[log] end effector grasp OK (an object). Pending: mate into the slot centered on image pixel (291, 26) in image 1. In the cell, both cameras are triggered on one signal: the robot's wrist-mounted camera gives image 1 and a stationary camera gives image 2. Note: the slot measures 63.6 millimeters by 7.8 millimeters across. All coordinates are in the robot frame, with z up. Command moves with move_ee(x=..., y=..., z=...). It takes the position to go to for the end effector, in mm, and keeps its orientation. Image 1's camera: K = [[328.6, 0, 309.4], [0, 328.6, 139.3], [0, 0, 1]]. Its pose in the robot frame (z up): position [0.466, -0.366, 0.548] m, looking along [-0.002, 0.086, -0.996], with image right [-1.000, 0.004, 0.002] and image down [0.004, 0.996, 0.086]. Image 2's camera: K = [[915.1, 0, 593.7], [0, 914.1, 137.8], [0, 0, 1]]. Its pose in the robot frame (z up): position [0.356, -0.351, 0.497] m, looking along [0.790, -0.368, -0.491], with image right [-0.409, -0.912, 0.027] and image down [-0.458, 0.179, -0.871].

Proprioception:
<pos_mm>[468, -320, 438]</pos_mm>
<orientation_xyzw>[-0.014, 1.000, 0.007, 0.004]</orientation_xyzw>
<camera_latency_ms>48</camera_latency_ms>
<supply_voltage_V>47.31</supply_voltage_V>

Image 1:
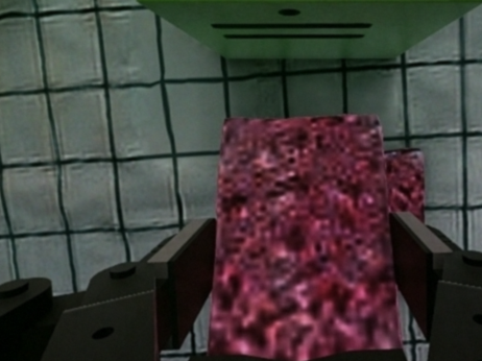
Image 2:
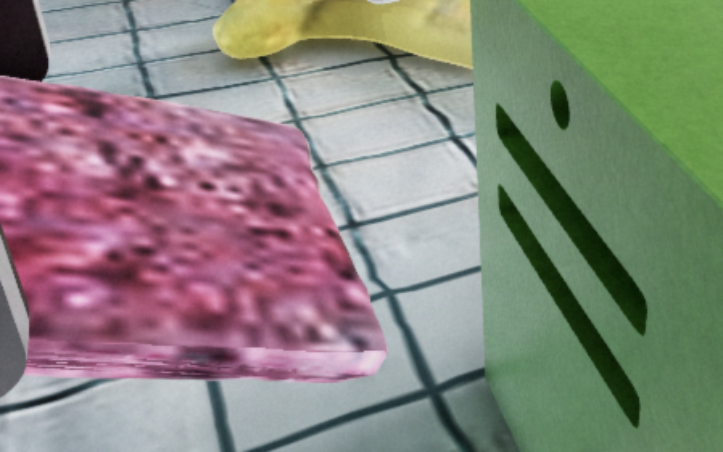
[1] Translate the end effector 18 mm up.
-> move_ee(x=468, y=-320, z=456)
